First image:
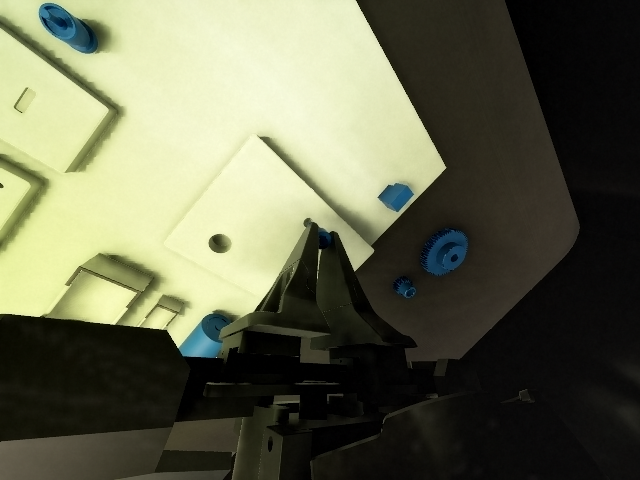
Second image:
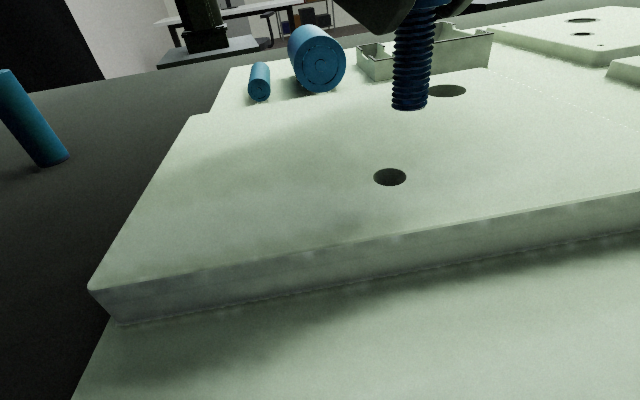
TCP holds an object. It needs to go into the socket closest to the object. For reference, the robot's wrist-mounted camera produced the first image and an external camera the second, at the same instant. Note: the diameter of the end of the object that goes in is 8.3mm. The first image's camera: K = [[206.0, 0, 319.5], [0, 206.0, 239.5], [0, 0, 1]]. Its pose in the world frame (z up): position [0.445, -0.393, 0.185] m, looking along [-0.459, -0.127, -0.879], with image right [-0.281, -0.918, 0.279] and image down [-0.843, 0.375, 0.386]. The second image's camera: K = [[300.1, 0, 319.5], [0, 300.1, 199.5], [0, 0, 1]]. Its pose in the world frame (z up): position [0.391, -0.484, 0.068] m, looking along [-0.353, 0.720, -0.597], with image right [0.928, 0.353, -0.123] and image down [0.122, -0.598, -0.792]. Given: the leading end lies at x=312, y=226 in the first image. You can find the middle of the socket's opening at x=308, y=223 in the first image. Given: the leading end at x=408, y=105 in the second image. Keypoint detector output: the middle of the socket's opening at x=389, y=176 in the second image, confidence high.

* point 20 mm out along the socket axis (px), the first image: x=314, y=231
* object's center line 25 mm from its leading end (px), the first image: x=320, y=238
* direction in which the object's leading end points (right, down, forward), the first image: [-0.26, -0.38, 0.89]
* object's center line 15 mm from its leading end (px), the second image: x=414, y=35
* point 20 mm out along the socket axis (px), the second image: x=390, y=107
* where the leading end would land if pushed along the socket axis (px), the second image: x=405, y=176
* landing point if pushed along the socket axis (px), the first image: x=306, y=219
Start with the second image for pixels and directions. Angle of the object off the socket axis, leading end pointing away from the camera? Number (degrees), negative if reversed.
-1
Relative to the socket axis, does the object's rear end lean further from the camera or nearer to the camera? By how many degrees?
further, 1°
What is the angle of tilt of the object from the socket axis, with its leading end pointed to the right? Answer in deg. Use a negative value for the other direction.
-1
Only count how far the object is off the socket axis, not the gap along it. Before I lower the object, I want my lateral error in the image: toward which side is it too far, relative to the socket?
The right.
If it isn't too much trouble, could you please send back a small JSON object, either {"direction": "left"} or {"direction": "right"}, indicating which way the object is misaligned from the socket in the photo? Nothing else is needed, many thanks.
{"direction": "right"}
